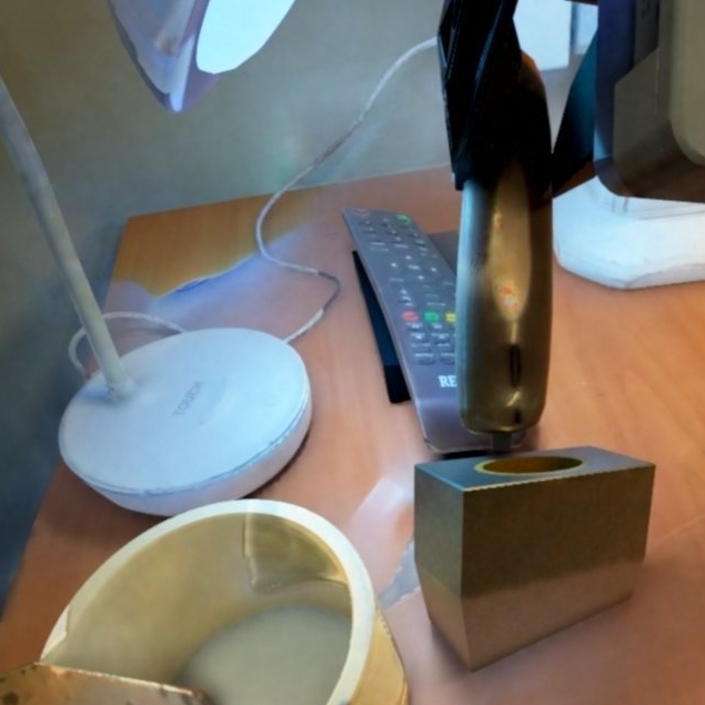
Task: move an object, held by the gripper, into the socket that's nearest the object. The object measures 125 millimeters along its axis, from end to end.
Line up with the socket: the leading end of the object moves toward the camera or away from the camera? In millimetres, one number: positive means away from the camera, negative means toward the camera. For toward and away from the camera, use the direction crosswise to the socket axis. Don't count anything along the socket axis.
-14.9
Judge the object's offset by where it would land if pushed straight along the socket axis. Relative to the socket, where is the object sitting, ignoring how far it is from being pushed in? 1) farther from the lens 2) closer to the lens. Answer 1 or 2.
1
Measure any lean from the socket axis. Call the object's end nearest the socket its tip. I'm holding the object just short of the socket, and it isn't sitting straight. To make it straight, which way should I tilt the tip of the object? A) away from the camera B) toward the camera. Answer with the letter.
B
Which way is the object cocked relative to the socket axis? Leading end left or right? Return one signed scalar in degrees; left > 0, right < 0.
-1
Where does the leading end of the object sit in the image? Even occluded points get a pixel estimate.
[501, 448]
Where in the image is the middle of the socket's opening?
[533, 464]
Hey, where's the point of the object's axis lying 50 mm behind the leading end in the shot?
[505, 306]
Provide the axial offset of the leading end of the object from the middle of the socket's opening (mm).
1.8 mm
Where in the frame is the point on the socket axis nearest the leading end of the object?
[534, 459]
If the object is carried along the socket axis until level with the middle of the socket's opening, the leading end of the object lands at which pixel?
[501, 453]
